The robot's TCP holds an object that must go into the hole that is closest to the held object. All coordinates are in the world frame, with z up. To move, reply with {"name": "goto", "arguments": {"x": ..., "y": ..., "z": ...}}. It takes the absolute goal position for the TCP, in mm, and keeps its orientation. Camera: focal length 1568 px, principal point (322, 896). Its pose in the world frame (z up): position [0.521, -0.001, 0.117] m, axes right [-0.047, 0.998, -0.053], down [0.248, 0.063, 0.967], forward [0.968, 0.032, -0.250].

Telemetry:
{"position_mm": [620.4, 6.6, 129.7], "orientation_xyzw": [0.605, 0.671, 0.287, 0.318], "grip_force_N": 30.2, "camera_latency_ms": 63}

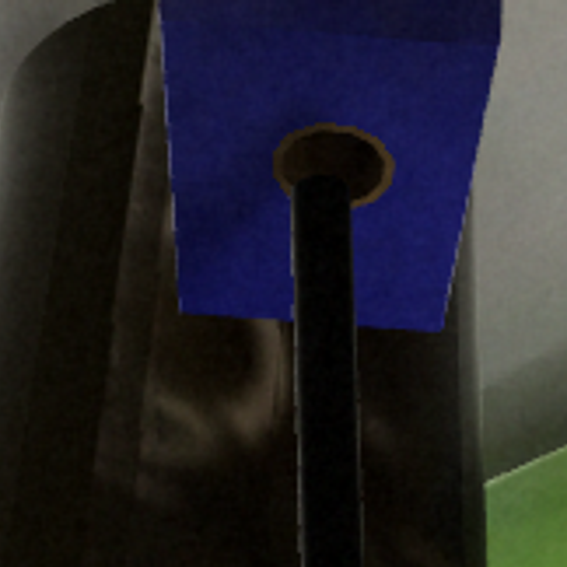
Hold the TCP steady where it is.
{"name": "goto", "arguments": {"x": 620.4, "y": 6.6, "z": 129.7}}
